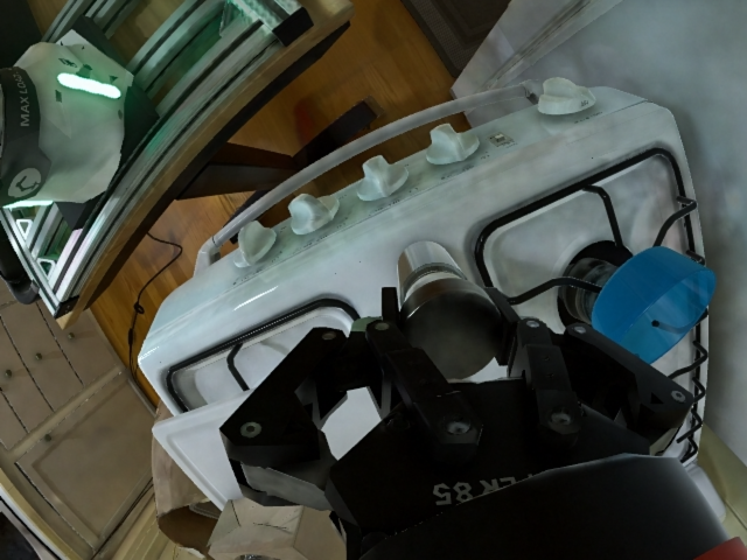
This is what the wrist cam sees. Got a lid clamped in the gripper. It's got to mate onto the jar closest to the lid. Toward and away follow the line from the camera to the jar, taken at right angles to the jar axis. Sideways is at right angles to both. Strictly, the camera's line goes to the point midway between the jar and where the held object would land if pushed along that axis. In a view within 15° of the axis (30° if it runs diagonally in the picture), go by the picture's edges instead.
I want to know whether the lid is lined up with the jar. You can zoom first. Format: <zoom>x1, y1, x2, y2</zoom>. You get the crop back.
<zoom>360, 190, 560, 390</zoom>
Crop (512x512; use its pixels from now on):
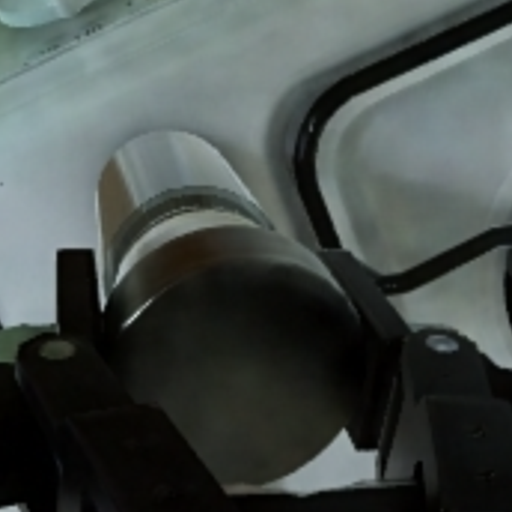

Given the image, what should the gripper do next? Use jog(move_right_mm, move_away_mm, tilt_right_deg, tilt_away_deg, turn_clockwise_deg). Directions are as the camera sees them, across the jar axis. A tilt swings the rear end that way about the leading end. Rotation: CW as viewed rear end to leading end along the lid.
jog(-0.3, 7.7, -1, -7, 0)
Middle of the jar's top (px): (207, 308)
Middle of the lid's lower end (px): (221, 342)
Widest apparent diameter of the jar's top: 186 px
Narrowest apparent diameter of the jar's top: 172 px
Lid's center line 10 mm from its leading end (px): (233, 373)
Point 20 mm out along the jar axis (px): (221, 347)
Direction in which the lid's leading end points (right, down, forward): [-0.01, -0.38, 0.92]
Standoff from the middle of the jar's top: 0.035 m
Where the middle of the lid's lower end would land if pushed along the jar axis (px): (197, 275)
